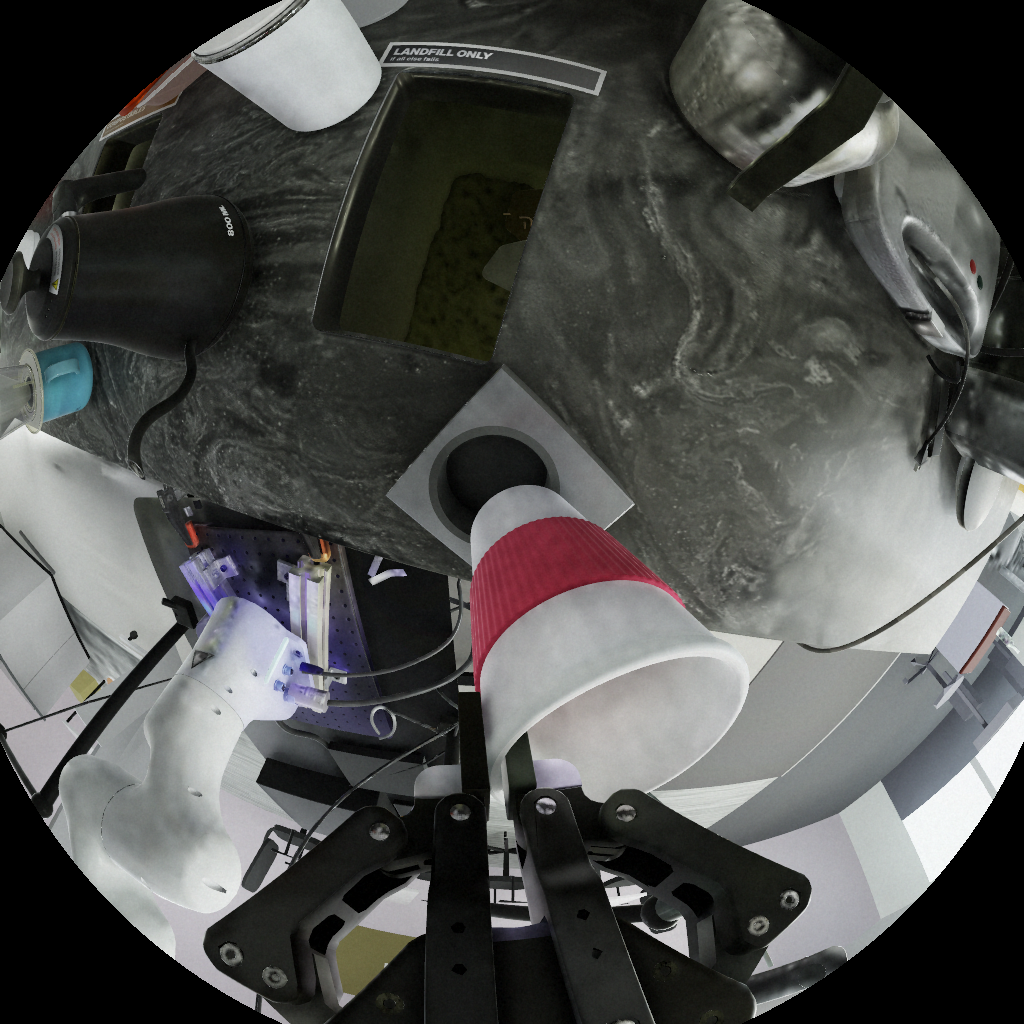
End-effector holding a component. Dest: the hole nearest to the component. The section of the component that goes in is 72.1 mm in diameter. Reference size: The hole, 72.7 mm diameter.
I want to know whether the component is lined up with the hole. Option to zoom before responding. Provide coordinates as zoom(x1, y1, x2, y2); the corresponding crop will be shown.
zoom(170, 280, 770, 880)
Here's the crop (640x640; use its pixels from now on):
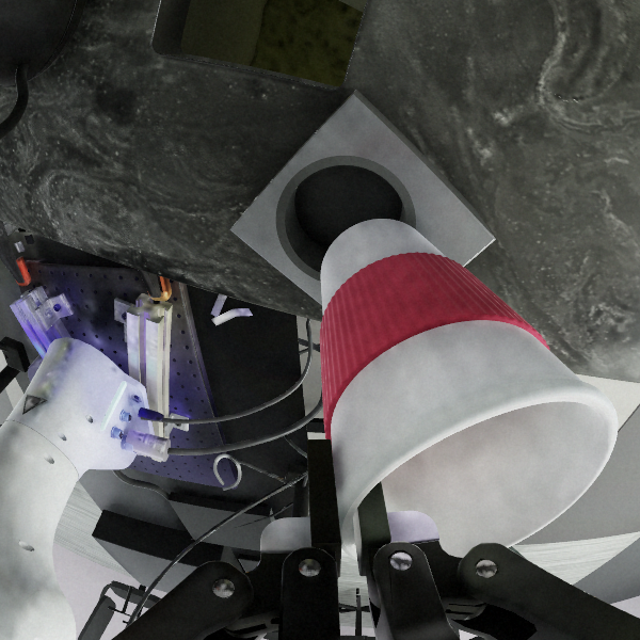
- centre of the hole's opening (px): [345, 224]
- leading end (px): [377, 272]
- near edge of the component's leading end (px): [380, 217]
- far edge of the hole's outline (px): [344, 278]
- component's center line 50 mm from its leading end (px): [398, 315]
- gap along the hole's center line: 11.3 mm
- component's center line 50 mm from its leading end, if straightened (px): [379, 320]
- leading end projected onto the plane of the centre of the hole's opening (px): [377, 263]

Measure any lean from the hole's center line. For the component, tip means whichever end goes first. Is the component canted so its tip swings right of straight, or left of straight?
Left

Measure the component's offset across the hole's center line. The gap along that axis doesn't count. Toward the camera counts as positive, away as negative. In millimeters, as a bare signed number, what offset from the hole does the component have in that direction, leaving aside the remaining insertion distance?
-24.9

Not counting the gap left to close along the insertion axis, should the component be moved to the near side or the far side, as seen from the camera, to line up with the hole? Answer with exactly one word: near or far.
near

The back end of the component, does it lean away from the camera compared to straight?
No

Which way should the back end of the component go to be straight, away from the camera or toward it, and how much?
Away from the camera, 3 degrees.

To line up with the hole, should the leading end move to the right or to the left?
left

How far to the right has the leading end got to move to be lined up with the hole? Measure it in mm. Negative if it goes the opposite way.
-20.4
